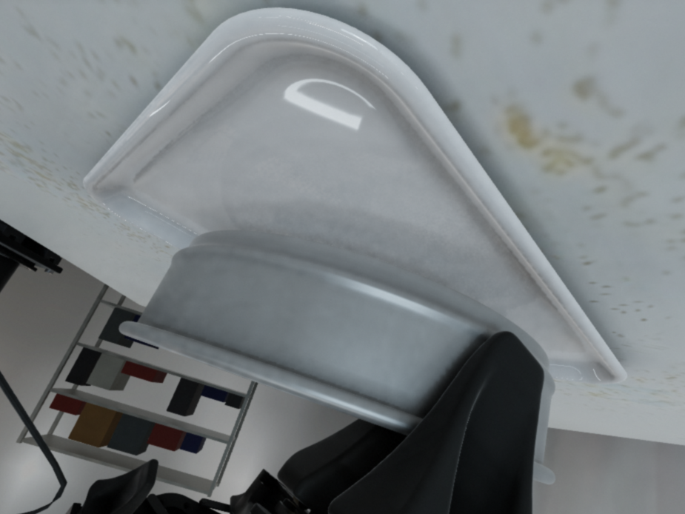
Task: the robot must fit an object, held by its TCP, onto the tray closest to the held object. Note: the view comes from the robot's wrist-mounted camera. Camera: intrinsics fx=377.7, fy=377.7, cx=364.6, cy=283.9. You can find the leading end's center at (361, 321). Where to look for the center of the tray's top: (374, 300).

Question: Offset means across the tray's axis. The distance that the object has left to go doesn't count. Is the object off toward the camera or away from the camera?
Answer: away from the camera
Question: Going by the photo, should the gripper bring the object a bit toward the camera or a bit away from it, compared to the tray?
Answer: A bit toward the camera, 11.3 mm.
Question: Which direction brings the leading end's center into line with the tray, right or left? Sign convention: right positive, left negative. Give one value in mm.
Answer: +3.3
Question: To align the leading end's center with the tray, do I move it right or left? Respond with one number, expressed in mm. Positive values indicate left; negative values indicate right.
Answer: -3.3
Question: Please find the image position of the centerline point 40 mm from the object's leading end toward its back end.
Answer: (337, 392)
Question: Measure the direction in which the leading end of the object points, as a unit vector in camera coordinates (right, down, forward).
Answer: [0.31, -0.90, 0.32]
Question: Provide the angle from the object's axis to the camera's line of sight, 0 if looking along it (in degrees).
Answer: 77 deg
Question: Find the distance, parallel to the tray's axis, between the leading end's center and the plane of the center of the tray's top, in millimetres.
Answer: 11.0 mm
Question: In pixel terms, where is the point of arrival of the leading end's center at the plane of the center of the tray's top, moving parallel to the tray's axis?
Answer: (367, 303)
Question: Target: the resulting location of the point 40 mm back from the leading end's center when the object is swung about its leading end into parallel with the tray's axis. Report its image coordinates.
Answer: (339, 392)
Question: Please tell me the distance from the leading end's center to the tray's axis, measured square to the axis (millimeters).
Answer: 11.8 mm
